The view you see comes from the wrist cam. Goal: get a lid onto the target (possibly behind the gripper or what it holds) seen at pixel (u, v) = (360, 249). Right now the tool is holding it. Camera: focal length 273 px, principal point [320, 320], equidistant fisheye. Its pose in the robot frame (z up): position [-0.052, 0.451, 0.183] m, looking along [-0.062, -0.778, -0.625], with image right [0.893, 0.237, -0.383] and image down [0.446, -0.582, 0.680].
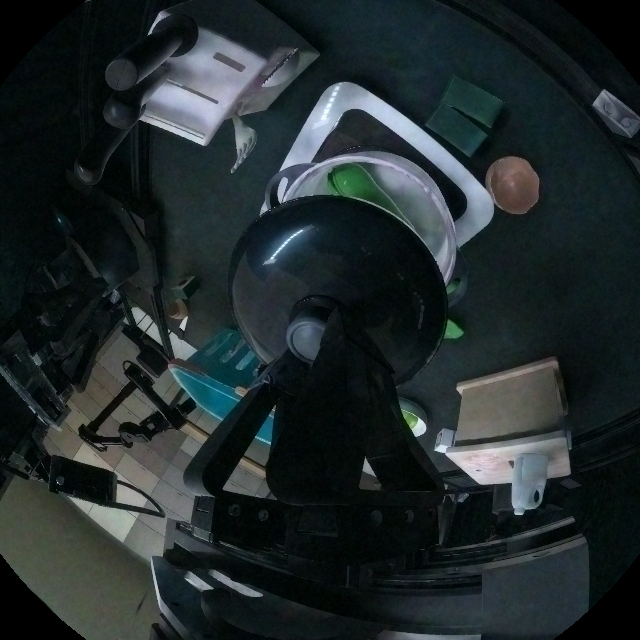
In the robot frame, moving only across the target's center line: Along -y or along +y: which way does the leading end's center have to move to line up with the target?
+y
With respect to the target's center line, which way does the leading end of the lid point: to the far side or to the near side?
far side
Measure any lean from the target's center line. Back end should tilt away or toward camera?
away
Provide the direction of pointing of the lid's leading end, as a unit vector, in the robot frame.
[-0.03, -0.25, -0.97]
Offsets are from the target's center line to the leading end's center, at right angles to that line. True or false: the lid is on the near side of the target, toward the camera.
False
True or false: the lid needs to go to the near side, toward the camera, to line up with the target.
True
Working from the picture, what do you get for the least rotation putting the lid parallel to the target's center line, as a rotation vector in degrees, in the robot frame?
[14, -2, 0]
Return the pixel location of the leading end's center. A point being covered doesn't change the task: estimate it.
[330, 310]
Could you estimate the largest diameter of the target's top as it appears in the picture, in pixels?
185 px
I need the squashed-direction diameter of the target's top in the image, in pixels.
154 px
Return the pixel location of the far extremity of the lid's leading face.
[294, 375]
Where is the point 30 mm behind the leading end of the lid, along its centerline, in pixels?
[312, 345]
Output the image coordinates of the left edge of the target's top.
[279, 208]
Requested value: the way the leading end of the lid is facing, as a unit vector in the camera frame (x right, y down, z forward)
[0.29, -0.52, 0.80]
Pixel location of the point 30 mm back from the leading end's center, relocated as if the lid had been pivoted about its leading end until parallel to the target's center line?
[306, 354]
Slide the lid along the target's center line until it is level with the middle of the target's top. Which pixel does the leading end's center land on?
[357, 260]
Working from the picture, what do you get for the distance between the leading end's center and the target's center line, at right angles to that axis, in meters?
0.0092 m
